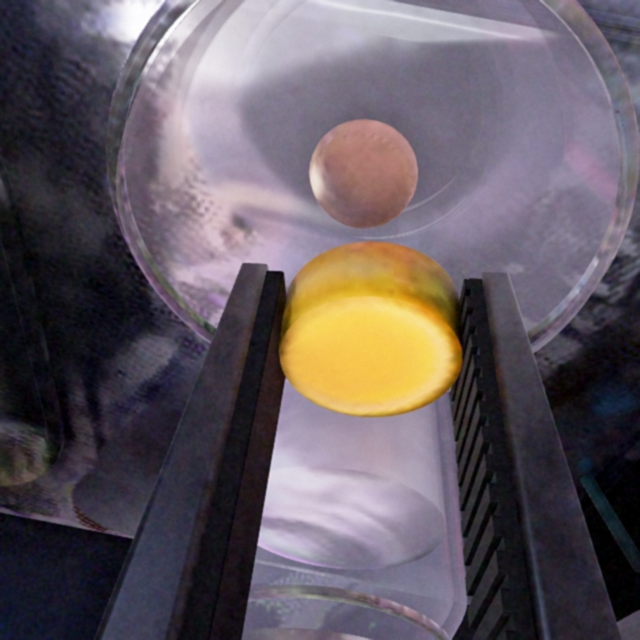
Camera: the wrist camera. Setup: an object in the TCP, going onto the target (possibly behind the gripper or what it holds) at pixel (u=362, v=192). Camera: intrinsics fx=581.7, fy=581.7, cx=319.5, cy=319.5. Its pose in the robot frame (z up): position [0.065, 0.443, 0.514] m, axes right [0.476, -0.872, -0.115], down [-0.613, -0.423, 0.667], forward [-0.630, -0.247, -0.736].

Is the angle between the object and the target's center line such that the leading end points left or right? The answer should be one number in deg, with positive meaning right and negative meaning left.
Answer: 0
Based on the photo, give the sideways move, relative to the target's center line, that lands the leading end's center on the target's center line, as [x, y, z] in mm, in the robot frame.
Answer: [4.7, 6.9, 0.0]
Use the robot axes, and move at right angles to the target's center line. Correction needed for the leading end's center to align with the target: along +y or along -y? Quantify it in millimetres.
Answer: 6.9 mm +y
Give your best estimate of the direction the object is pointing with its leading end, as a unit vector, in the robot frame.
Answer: [0.03, 0.02, -1.00]
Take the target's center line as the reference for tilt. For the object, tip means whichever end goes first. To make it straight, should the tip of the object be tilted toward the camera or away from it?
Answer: The tip should be tilted 2° away from the camera.
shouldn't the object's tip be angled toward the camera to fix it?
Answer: no
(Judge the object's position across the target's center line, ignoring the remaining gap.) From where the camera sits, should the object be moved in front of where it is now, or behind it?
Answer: in front
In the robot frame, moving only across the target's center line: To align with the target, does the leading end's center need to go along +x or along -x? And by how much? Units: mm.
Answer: 4.7 mm +x
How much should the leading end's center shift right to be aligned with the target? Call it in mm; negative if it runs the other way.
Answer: -4.0
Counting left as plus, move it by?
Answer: 4.0 mm
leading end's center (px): (371, 306)
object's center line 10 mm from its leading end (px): (368, 345)
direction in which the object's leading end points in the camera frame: [0.11, -0.69, 0.72]
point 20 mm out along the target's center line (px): (356, 244)
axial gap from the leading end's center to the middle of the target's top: 29.2 mm
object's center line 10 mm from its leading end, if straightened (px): (368, 344)
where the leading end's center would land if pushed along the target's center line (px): (377, 222)
